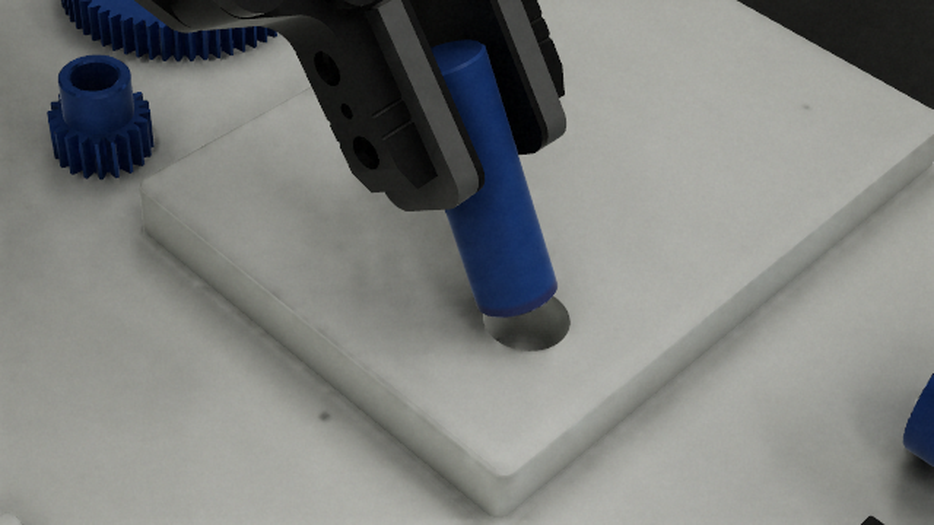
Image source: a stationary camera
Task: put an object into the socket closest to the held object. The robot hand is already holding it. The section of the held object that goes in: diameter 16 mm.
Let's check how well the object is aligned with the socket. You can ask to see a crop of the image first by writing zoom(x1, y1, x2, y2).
zoom(320, 0, 750, 430)
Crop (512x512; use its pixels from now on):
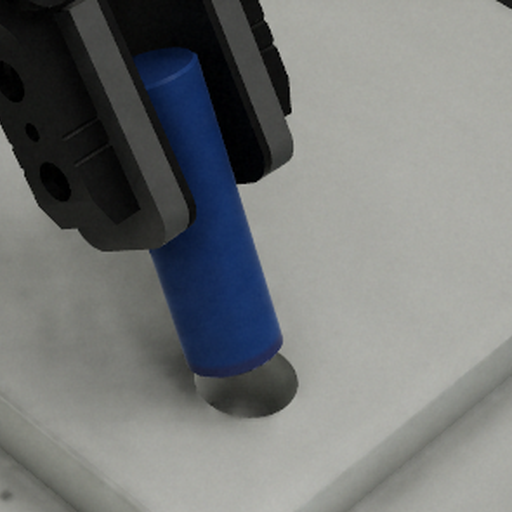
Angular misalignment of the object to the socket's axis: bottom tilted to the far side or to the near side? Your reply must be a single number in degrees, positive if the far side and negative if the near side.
-16
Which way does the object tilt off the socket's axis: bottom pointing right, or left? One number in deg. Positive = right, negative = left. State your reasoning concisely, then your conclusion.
Bottom at (235, 353)
30 mm back along its center line: (183, 187)
If it were straight, that would be at (253, 213)
The difference has a component of 73.9 px left
At about 6.63 px/mm, that's 73.9 / 6.63 = 11.1 mm
Its rear end leans asin(11.1 / 30) = 22° that way, so its bottom points right
=> 22
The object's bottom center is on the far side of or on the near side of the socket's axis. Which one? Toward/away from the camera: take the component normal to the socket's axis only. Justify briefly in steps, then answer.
Bottom at (235, 353), socket at (246, 379)
Gap along the axis ≈ 7.8 mm
Pushed straight in, it lands at (231, 386)
Its miss has a component of 9.2 px to the near side
Scale that way ≈ 4.44 px/mm
Offset = 9.2 / 4.44 = 2.1 mm
=> Near side
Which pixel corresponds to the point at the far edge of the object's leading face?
(244, 328)
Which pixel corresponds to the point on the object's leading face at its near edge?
(227, 379)
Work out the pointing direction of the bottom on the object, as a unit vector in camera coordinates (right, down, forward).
[0.28, 0.86, 0.43]
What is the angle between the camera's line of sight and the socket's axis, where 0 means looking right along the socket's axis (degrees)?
44
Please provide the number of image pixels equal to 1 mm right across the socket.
6.1
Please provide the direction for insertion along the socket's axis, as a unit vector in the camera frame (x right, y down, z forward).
[-0.06, 0.71, 0.70]
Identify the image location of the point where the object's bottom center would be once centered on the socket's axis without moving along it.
(250, 345)
